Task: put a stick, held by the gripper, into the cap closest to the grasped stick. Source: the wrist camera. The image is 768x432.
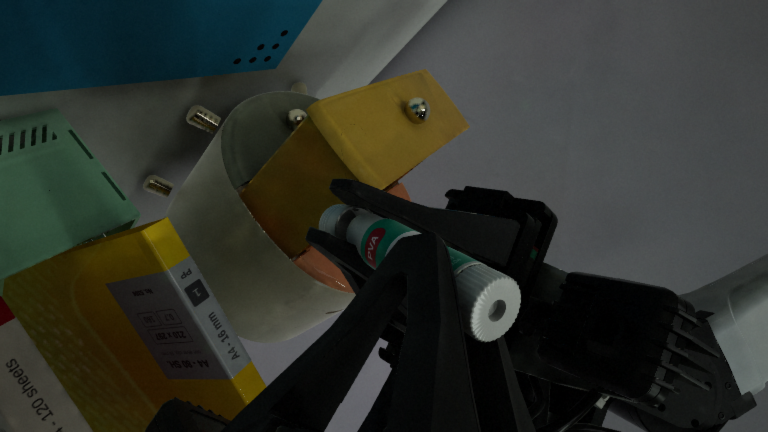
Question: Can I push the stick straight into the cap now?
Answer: Not yet. Tilt the stick's back end 11 degrees toward the top of the picture and 7 degrees nearer to the camera, pivoting on its leading end. Shift the stick 1.6 mm nearer to the camera. Then guide it straight in.

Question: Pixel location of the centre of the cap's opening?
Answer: (356, 229)

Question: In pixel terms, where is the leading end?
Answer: (362, 231)

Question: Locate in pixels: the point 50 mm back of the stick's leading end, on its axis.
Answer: (438, 276)

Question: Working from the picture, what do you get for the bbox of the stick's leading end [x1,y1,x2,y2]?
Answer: [345, 212, 379, 250]

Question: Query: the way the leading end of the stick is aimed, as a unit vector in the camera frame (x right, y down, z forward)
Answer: [-0.51, -0.25, 0.82]

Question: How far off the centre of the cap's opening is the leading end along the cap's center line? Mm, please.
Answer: 2.7 mm

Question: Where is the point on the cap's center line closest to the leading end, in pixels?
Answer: (359, 230)

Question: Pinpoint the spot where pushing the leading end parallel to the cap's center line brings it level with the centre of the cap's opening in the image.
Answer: (360, 231)

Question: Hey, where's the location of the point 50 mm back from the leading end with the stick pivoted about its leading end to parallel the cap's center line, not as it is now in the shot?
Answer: (429, 244)

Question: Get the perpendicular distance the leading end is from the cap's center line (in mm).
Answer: 1.6 mm
